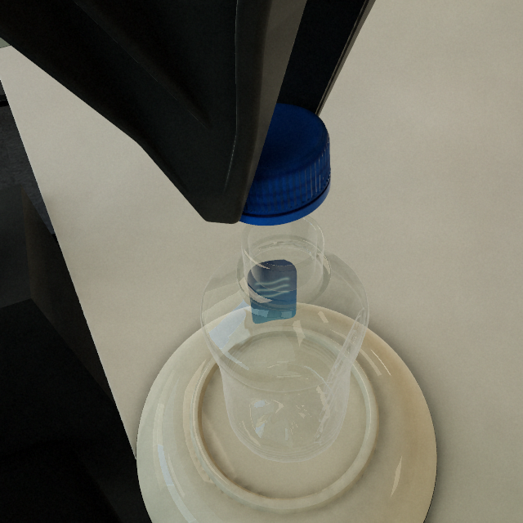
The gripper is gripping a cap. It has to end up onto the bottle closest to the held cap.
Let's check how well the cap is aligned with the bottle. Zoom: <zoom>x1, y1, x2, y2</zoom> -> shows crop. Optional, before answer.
<zoom>200, 90, 430, 320</zoom>
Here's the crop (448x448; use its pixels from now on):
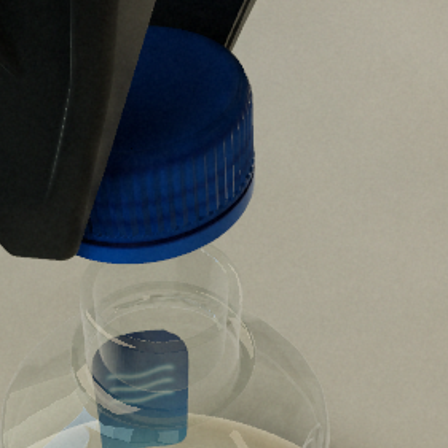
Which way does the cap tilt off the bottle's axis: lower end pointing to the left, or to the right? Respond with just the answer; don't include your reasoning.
Right
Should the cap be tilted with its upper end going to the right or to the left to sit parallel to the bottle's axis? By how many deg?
Right, 4°
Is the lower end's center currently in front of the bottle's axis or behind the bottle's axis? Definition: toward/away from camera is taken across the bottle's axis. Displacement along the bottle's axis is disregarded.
In front
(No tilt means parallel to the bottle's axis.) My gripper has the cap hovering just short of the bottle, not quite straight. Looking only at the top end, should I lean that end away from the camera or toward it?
Toward the camera.
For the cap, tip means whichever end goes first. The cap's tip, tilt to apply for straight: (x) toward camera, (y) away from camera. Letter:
y
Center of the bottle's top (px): (160, 288)
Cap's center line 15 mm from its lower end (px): (128, 94)
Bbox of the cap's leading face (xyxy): [28, 118, 254, 264]
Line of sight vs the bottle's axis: 42°
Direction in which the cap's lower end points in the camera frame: [0.12, 0.66, 0.75]
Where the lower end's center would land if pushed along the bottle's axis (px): (144, 293)
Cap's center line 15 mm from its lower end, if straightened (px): (136, 96)
